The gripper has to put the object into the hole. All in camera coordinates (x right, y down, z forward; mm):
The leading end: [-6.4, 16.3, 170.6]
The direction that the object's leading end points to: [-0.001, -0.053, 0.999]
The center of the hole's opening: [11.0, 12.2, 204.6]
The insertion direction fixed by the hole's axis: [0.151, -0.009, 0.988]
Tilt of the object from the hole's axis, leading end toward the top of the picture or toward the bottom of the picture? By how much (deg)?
2.5° up

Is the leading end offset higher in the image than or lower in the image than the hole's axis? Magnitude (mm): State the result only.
3.8 mm lower

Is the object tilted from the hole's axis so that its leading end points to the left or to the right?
Left

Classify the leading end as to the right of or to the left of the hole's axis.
Left
